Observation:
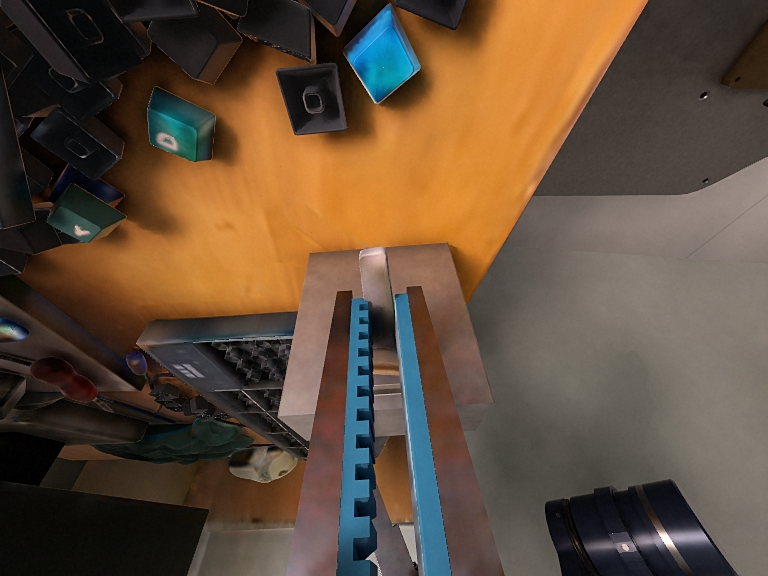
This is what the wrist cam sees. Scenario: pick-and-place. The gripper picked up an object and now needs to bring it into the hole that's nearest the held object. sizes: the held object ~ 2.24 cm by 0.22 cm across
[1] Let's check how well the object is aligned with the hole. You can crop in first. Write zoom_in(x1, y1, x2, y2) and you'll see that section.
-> zoom_in(250, 170, 500, 420)
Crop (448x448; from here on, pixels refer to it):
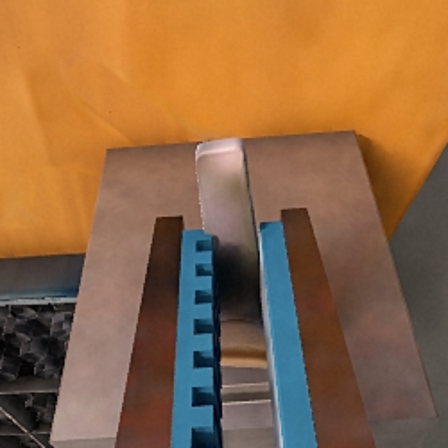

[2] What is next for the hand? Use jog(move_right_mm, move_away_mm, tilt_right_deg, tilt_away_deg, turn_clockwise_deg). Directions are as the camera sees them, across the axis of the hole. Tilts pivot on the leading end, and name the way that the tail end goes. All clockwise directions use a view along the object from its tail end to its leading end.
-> jog(-0.4, -5.3, -1, 1, -6)

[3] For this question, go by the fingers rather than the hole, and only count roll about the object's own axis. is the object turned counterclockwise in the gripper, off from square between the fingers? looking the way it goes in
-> no

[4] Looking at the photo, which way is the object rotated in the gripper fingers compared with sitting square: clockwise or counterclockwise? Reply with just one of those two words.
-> clockwise

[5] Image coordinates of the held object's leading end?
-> (246, 363)

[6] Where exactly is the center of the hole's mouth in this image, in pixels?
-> (248, 393)

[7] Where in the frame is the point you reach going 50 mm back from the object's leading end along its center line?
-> (231, 201)

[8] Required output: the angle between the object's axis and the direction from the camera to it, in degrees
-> 22°

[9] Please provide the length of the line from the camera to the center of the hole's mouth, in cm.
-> 10.3 cm

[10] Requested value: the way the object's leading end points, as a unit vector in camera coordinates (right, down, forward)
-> [0.05, 0.63, 0.77]

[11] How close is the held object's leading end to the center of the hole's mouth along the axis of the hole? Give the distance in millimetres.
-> 1.7 mm

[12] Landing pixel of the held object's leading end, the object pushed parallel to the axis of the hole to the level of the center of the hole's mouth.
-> (247, 367)

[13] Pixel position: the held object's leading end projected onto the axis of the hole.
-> (248, 390)
